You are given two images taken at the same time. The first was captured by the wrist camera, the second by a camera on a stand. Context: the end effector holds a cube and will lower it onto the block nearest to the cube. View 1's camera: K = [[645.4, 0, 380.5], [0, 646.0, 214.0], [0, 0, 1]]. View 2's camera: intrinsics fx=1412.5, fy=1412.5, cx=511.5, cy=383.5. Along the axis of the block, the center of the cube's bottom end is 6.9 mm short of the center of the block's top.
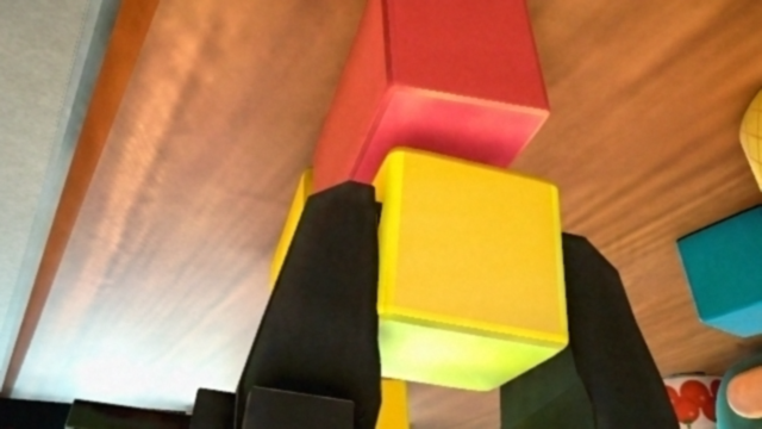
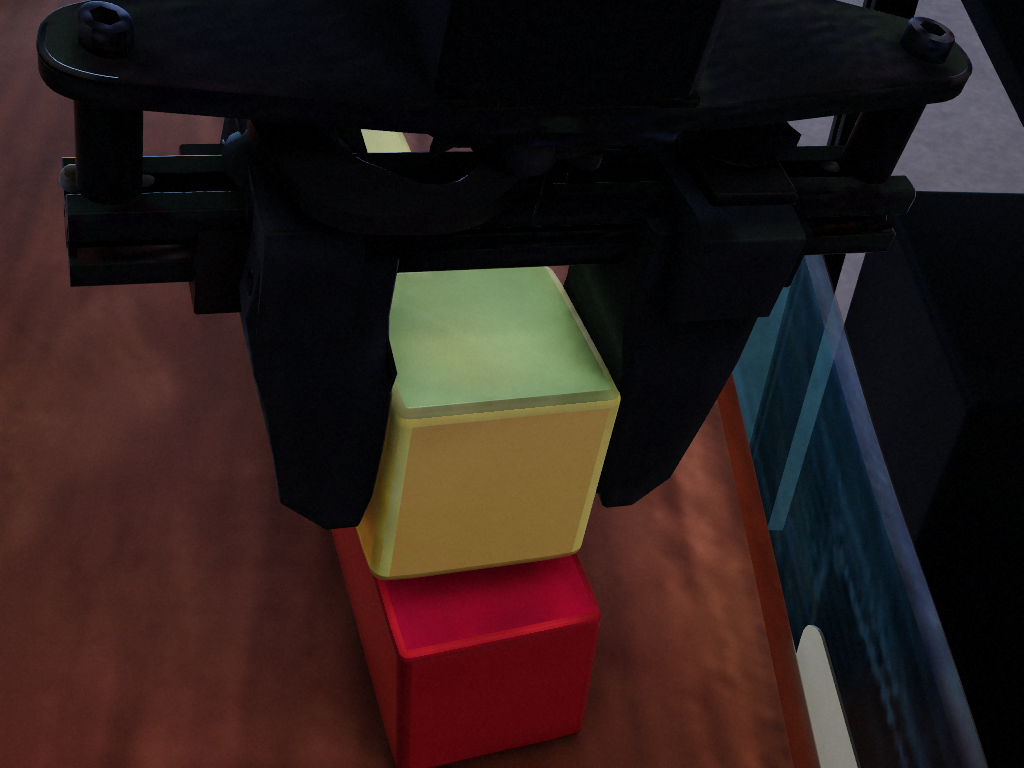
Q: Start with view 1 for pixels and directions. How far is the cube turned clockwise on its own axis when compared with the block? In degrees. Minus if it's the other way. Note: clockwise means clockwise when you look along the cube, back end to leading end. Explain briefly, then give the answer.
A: Across its leading end, its midline runs from [367, 185] to [522, 218]
Matched to the block, that would run from [368, 185] to [521, 219]
So it's rolled about 1° counterclockwise
Answer: -1

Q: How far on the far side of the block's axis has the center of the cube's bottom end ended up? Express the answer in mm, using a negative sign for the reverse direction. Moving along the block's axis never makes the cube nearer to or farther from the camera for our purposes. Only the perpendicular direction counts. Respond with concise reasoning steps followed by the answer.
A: View 1: leading end at [447, 202], block at [413, 198]
View 2: leading end at [450, 496], block at [445, 473]
Let g be the gap along the axis, d the offset away from view 1's camera, and s the offset to the right in view 1
s ≈ 6.3 mm
In view 1 it looks 1.3 mm out along the axis: 0.85 g + 0.52 d - 0.01 s = 1.3
In view 2 it looks 0.8 mm across the axis (right is positive): -0.64 d - 0.77 s = 0.8
Solving: g = 7.0 mm, d = -8.8 mm
Answer: -8.8

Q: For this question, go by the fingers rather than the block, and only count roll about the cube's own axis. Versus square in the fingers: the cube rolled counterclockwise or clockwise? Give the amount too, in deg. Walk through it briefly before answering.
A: Across its leading end, its midline runs from [367, 185] to [522, 218]
Square in the fingers, that would run from [368, 184] to [521, 219]
So it's rolled about 1° counterclockwise
Answer: counterclockwise, 1°

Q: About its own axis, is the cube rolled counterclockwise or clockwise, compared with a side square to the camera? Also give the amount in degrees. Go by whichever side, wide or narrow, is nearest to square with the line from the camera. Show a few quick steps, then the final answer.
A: Across its leading end, its midline runs from [367, 185] to [522, 218]
Square to the camera, that would run from [365, 200] to [530, 204]
So it's rolled about 20° clockwise
Answer: clockwise, 20°

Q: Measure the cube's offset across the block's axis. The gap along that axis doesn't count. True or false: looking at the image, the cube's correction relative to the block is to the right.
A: False

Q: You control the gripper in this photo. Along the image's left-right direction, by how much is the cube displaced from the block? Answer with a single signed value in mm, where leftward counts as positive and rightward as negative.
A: -6.3 mm
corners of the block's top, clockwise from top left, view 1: [389, 83], [557, 112], [428, 270], [309, 259]
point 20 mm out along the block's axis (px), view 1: [420, 291]
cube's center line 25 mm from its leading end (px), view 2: [475, 358]
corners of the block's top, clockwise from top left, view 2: [308, 352], [483, 325], [608, 617], [398, 661]
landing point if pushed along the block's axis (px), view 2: [448, 528]
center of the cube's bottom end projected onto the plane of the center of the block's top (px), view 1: [443, 170]

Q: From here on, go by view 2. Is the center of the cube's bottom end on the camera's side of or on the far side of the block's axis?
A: camera's side

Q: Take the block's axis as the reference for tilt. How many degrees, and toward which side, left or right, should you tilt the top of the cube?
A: 5 degrees, left

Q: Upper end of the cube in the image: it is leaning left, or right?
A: right
